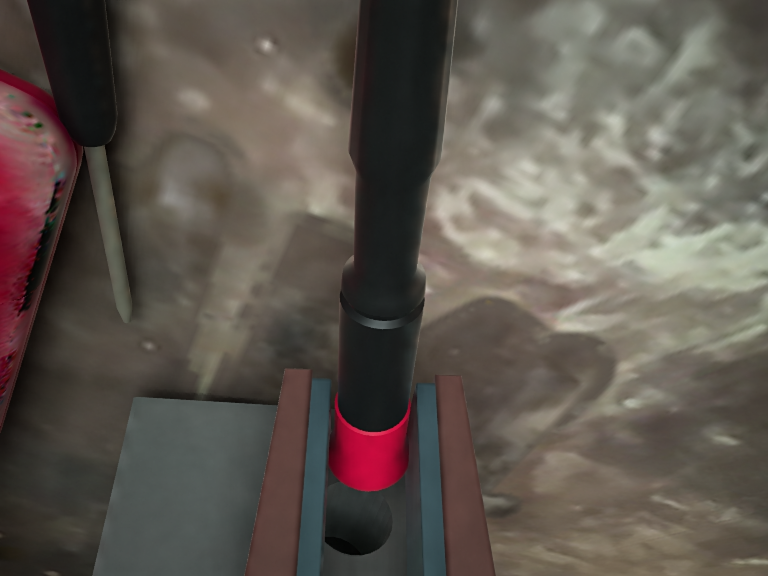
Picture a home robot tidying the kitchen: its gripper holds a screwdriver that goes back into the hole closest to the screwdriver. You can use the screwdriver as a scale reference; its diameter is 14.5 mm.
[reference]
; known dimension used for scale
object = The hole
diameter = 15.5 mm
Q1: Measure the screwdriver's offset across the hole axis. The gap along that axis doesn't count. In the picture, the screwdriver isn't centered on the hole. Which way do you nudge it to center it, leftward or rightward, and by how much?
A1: Rightward, 2 mm

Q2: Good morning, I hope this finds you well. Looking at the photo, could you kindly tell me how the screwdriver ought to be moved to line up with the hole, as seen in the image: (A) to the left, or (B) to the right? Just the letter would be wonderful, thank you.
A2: B

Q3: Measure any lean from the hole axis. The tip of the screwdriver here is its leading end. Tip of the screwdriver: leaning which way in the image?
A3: Right

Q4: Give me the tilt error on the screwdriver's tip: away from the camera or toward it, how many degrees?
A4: Away from the camera, 8°

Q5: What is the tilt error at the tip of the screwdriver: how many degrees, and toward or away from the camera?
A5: 8° away from the camera

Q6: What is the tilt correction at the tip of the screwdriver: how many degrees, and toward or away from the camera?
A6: 8° toward the camera
